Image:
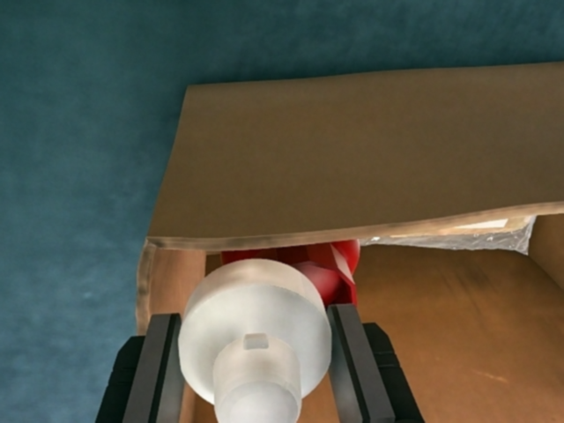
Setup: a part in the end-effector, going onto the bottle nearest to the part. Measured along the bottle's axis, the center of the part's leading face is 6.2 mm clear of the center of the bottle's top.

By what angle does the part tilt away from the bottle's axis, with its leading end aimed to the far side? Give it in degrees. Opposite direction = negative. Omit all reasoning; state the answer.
12
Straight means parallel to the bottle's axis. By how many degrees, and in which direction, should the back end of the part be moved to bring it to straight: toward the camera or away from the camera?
12°, away from the camera
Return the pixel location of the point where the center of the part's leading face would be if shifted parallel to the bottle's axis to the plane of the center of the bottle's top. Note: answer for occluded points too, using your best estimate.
[254, 306]
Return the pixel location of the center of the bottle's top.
[302, 306]
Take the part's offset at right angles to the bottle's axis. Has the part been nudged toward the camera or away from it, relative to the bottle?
Toward it
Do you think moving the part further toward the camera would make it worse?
Yes
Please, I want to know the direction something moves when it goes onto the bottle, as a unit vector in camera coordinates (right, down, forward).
[-0.11, -0.52, 0.85]
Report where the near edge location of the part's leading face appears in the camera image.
[244, 258]
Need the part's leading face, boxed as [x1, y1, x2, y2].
[184, 257, 324, 378]
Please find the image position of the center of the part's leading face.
[255, 321]
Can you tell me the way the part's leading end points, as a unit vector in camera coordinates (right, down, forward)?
[-0.08, -0.34, 0.94]
